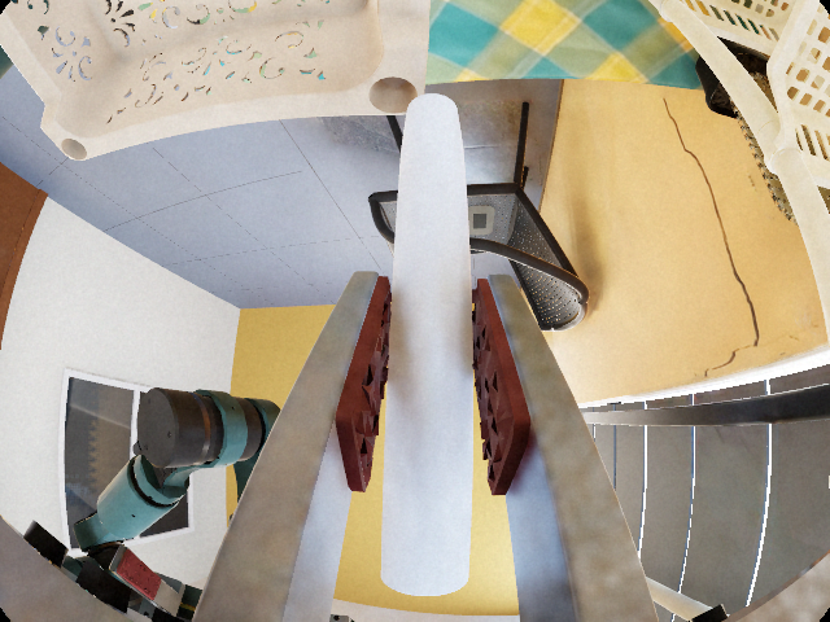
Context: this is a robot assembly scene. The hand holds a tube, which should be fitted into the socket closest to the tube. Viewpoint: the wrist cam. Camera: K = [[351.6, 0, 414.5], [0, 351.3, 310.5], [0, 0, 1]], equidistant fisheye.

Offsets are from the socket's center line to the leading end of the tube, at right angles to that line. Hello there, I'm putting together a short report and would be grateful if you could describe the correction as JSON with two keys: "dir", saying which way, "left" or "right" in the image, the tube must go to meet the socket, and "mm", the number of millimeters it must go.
{"dir": "left", "mm": 12.6}
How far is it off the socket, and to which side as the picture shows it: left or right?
12.6 mm to the right
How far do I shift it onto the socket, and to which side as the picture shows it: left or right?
12.6 mm to the left
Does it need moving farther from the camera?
Yes.
